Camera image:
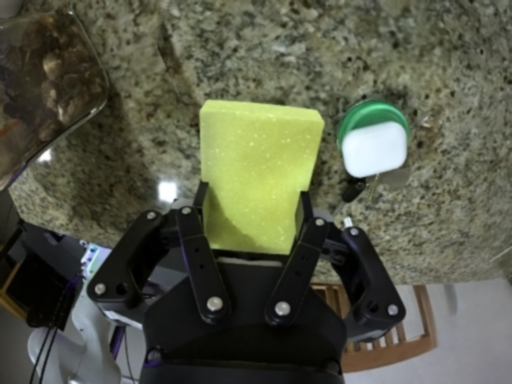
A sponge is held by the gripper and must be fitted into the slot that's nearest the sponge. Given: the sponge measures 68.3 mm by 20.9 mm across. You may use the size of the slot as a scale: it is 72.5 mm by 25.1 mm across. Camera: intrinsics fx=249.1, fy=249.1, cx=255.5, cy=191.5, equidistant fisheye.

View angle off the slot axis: 36°
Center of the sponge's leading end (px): [248, 243]
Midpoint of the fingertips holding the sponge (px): [254, 184]
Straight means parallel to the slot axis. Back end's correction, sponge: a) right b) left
a
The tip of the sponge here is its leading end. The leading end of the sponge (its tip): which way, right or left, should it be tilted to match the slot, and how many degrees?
Left, 9°
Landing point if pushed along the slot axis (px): [239, 267]
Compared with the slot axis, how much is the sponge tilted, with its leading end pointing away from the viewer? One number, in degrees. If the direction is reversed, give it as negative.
+2
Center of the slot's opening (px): [226, 261]
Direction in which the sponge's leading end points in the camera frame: [-0.09, 0.78, 0.62]
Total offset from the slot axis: 13.7 mm
